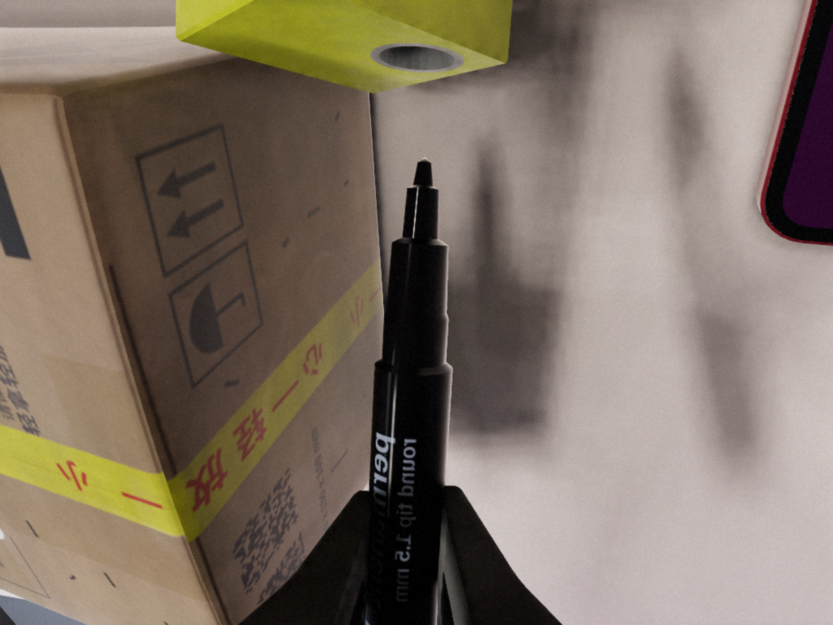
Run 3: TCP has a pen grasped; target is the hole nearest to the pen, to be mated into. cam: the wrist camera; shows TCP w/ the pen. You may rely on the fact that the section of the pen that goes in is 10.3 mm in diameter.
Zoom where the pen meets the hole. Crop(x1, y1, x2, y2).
crop(200, 0, 590, 390)
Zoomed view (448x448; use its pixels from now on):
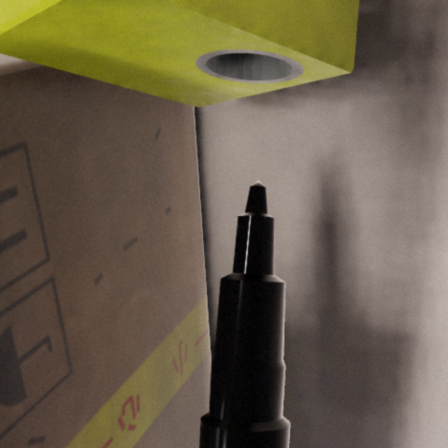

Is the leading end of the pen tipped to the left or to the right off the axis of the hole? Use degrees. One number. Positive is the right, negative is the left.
-1

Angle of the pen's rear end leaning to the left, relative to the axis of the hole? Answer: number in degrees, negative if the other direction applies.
-1

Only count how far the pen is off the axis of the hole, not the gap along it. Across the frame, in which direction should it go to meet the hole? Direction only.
left

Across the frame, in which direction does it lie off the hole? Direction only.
right

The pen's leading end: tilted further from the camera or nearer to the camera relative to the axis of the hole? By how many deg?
0°

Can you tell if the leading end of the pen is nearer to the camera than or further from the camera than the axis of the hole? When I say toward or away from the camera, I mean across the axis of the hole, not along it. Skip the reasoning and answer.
further
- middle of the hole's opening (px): (249, 67)
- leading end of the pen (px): (258, 180)
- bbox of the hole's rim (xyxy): [206, 53, 293, 80]
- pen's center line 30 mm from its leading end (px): (247, 376)
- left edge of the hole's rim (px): (205, 64)
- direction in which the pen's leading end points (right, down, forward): [0.05, -0.99, -0.13]
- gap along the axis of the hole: 15.1 mm
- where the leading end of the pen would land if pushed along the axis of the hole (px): (265, 75)
